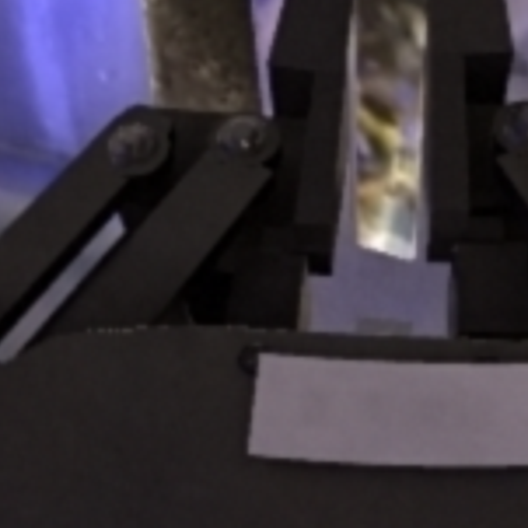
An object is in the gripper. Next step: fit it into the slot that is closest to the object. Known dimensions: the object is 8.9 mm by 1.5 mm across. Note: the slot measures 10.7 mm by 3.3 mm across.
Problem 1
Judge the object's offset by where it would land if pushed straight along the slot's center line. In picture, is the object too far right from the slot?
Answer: Yes

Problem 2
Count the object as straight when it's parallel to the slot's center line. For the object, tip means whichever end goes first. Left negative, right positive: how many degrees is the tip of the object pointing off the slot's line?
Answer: -2°

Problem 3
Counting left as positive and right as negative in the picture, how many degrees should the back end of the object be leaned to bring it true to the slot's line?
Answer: 2°

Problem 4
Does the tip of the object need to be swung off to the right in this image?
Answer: Yes.

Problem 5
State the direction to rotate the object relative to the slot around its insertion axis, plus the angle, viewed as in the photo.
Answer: counterclockwise, 14°

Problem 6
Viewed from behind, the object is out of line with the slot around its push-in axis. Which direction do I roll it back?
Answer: Counterclockwise

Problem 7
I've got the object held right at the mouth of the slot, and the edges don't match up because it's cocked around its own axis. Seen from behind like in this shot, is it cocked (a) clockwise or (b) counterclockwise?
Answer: a

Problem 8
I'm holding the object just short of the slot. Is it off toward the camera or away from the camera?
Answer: It's off toward the camera.

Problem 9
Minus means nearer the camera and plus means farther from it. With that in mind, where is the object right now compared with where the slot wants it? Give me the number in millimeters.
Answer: -6.1 mm

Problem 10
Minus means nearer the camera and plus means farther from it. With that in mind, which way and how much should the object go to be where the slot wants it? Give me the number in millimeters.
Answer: +6.1 mm
